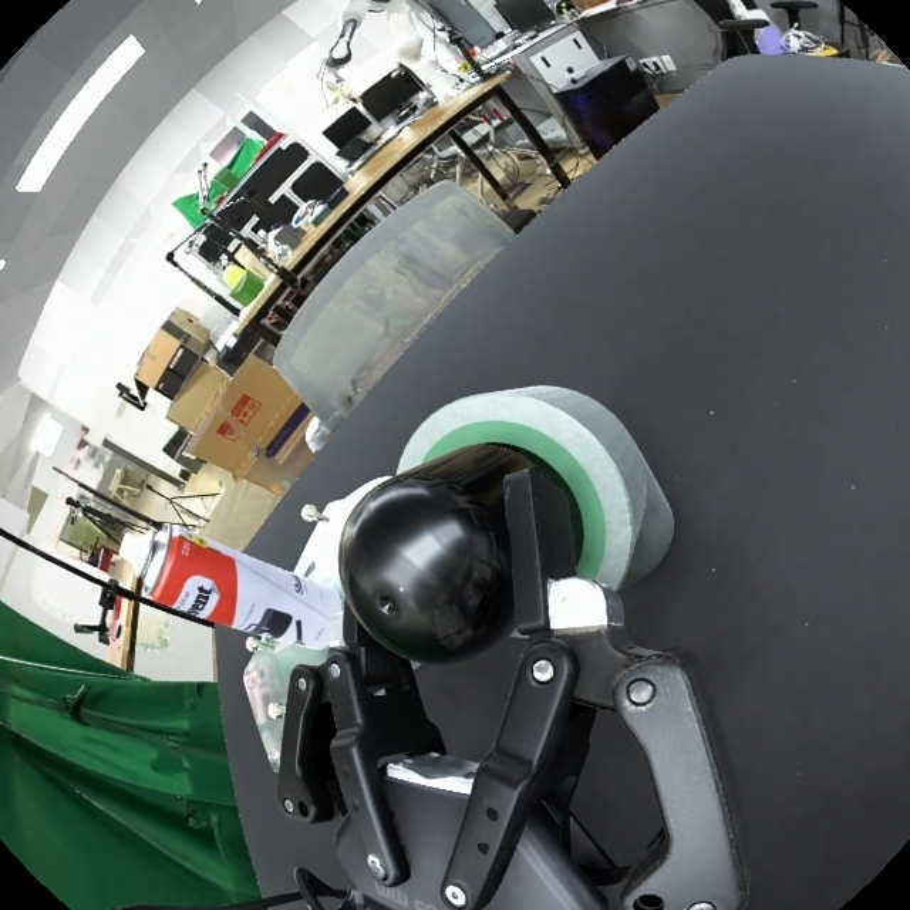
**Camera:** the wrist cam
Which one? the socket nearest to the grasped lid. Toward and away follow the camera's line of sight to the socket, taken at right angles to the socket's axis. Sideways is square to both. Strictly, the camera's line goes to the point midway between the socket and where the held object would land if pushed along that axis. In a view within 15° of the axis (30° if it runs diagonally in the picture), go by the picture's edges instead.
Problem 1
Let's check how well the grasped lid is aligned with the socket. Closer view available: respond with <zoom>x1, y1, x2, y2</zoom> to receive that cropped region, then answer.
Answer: <zoom>270, 280, 660, 670</zoom>
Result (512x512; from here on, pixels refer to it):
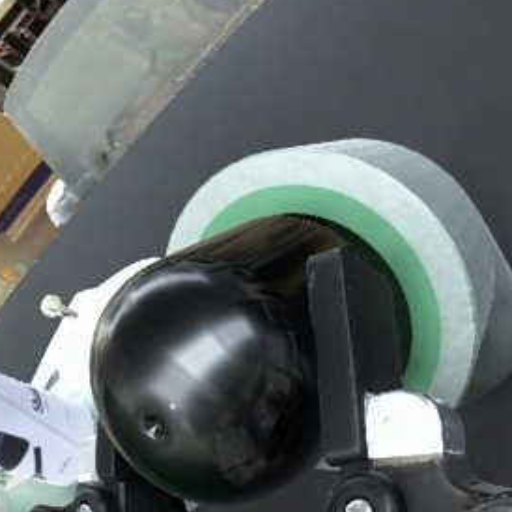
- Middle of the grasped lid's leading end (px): (285, 321)
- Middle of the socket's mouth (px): (300, 326)
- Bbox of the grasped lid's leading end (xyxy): [195, 215, 390, 416]
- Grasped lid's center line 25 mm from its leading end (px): (235, 362)
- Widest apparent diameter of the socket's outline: 225 px
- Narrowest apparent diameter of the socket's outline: 192 px
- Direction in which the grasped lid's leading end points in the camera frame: [0.49, -0.20, 0.85]
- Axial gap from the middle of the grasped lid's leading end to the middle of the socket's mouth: 3.0 mm
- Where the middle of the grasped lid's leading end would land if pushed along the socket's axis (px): (290, 317)
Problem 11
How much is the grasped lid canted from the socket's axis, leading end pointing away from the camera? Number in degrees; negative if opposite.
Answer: +1
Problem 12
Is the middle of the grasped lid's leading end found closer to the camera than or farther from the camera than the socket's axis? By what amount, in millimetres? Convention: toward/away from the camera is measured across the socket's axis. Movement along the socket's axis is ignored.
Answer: 0.7 mm farther
